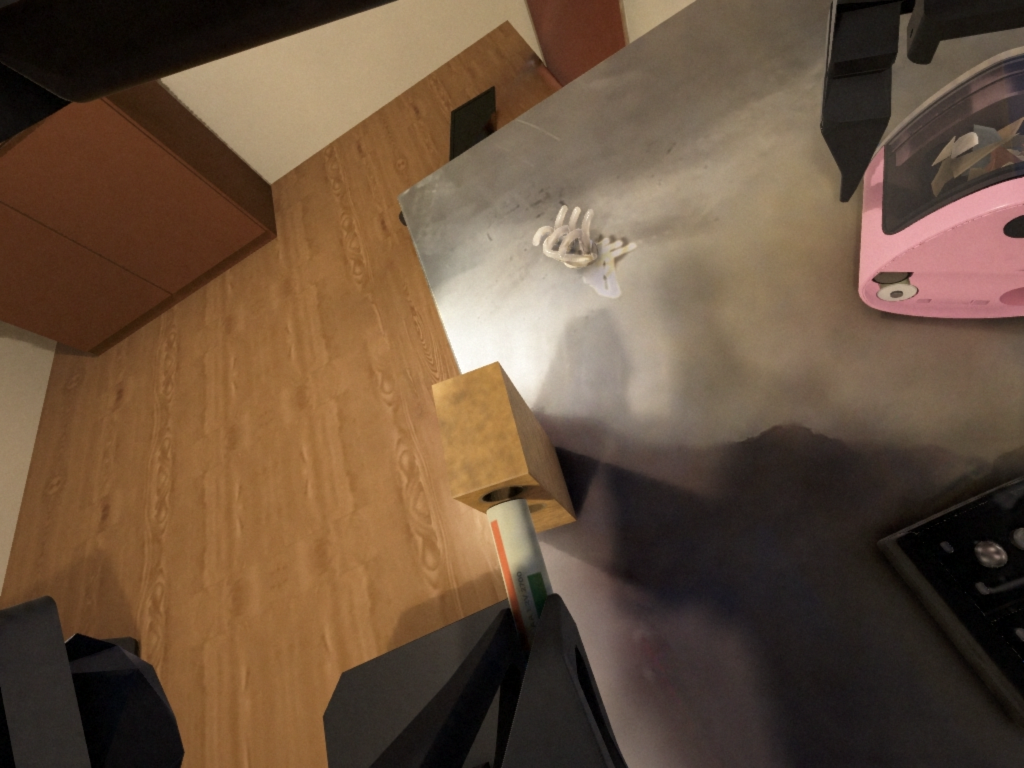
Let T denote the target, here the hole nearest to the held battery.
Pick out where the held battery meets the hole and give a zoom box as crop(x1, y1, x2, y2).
crop(380, 430, 620, 670)
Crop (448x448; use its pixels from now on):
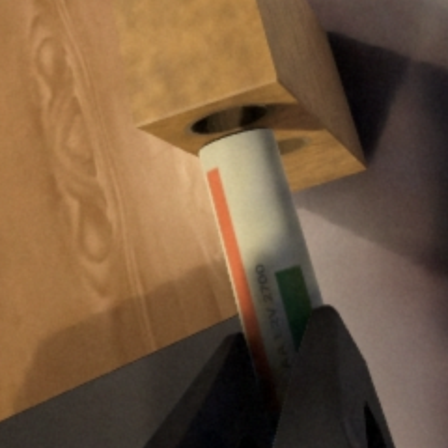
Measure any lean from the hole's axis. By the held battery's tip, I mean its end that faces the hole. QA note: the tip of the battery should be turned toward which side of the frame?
Right
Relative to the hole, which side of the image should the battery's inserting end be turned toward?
Right
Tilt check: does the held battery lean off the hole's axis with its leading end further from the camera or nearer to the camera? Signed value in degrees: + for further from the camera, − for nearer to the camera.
-3
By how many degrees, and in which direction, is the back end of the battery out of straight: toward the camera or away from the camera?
3°, away from the camera
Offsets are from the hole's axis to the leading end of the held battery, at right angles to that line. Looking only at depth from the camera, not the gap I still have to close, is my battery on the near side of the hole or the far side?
It's on the near side.
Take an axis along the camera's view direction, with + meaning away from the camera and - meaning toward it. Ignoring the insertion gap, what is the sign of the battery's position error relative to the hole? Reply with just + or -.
-
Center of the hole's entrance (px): (229, 120)
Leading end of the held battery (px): (235, 137)
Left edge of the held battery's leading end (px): (197, 148)
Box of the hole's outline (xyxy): [191, 105, 267, 133]
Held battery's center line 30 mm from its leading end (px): (282, 312)
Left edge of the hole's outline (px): (190, 130)
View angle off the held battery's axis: 79°
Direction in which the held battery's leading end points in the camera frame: [-0.27, -0.86, 0.43]
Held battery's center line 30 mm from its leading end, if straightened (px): (277, 313)
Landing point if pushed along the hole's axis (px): (229, 114)
